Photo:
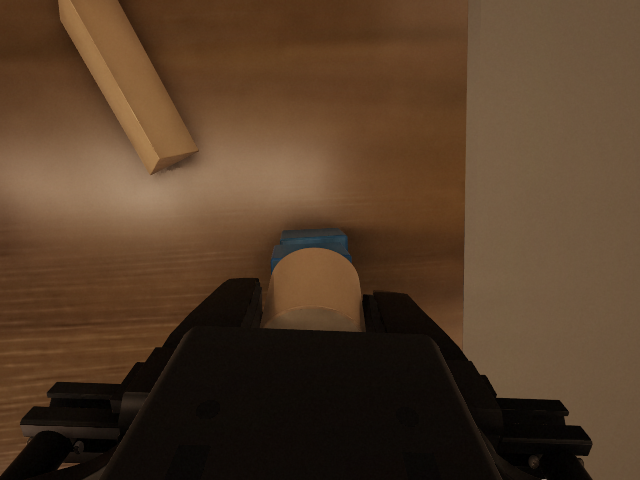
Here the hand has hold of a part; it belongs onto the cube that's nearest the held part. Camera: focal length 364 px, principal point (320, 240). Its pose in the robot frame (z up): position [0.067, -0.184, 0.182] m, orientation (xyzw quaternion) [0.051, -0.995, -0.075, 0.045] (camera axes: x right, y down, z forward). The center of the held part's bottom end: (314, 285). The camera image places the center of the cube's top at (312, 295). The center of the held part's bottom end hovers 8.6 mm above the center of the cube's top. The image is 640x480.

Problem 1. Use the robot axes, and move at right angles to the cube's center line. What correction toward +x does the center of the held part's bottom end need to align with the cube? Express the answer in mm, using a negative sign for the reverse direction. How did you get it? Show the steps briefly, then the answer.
Move to the right ≈ -1.6 mm, along [-0.95, -0.31, 0.00]
Move away from the viewer ≈ 5.8 mm, along [-0.31, 0.95, 0.00]
x: -1.6 × -0.95 + 5.8 × -0.31 = -0.3 mm
Answer: -0.3

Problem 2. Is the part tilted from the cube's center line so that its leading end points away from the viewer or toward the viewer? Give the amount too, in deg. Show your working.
Leading end at (314, 285)
20 mm back along its center line: (313, 327)
If it were straight, that would be at (319, 305)
The difference has a component of 21.2 px away from the viewer
At about 3.41 px/mm, that's 21.2 / 3.41 = 6.2 mm
Its tail end leans asin(6.2 / 20) = 18° that way, so its leading end points toward the viewer
Answer: 18° toward

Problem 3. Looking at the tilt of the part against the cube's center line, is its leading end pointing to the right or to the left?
right

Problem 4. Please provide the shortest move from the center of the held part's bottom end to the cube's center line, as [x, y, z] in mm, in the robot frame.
[-0.3, 6.0, 0.0]

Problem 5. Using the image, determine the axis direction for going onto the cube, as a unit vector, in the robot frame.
[0.00, 0.00, -1.00]

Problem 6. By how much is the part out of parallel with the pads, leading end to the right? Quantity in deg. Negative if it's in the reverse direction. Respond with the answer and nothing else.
0

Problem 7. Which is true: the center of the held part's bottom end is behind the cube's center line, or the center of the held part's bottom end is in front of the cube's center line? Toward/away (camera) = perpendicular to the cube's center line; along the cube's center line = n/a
in front
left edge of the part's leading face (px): (271, 291)
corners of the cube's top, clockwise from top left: (269, 258), (352, 254), (353, 330), (273, 335)
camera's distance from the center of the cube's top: 13.1 cm
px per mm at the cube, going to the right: 2.8
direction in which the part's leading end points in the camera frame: [0.01, -0.48, 0.88]
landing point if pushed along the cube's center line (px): (313, 278)
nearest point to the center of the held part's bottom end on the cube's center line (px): (313, 303)
